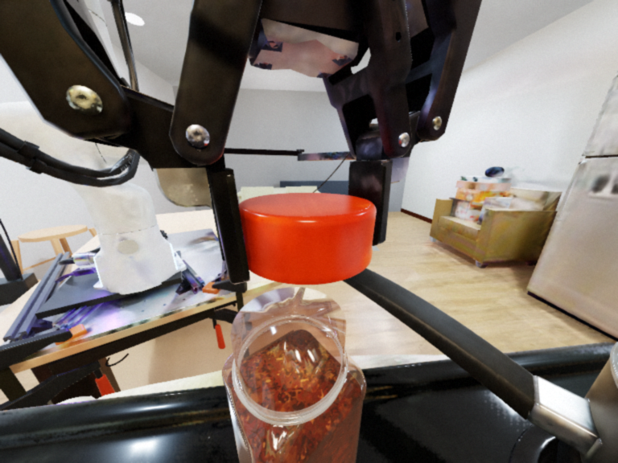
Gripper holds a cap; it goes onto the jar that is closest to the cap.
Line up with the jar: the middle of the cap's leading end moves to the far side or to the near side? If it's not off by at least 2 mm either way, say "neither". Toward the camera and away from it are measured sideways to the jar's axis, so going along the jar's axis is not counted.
Near side

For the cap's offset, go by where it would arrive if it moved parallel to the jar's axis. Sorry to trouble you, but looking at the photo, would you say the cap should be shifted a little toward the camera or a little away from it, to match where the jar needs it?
toward

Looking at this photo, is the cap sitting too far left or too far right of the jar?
It's sitting too far right.

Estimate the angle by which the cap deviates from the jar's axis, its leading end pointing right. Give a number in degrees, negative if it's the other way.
0

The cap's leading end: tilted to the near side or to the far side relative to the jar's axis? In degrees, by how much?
0 degrees

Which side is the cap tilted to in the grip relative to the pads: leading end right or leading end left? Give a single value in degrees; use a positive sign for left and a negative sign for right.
+3
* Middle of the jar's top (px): (290, 318)
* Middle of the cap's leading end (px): (307, 249)
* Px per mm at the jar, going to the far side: 1.6
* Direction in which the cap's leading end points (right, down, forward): [0.00, 0.95, 0.32]
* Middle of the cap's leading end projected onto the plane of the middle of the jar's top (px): (307, 304)
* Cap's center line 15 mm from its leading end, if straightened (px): (306, 216)
